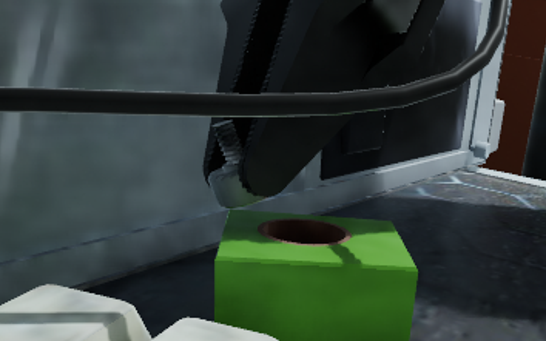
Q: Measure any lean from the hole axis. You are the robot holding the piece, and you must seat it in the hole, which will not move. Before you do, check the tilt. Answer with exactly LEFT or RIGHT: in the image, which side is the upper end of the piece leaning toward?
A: LEFT

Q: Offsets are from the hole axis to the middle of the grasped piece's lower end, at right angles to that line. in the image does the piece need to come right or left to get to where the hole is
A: right

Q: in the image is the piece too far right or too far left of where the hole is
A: too far left

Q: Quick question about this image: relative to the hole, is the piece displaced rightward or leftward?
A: It's displaced leftward.
